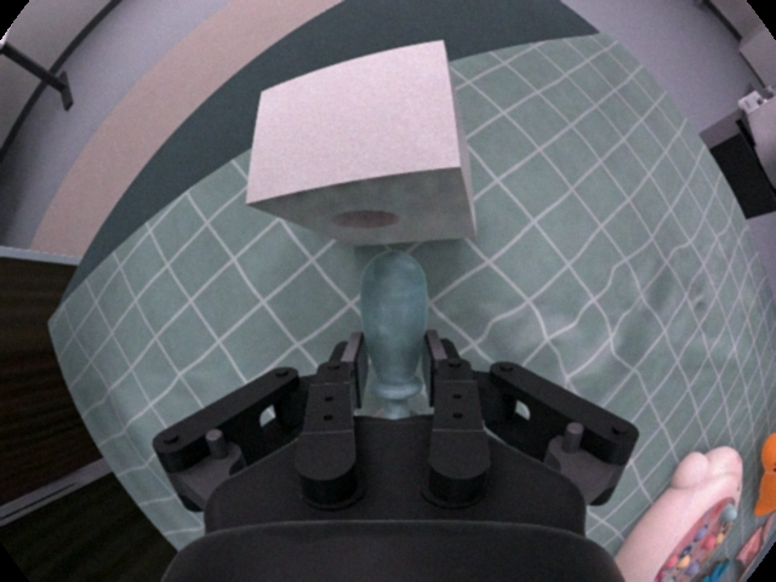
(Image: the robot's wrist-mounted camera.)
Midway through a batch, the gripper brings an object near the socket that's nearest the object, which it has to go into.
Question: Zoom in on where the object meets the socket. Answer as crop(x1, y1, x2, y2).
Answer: crop(240, 120, 570, 450)
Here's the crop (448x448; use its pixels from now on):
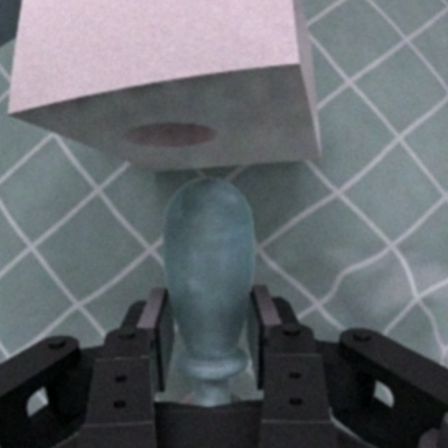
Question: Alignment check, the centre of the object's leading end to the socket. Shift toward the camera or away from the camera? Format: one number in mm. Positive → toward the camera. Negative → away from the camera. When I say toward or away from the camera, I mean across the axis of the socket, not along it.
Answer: 1.7
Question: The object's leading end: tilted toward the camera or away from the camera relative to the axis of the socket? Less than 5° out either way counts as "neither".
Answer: Toward
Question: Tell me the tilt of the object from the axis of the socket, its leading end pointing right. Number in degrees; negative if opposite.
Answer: -1
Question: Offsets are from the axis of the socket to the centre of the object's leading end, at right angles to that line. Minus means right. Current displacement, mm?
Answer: -12.4 mm
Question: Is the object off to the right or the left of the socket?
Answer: It's off to the right.
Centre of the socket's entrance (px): [170, 135]
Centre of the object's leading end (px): [206, 176]
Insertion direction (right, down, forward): [-0.02, -1.00, 0.05]
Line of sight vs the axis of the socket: 74°
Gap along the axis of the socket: 14.3 mm
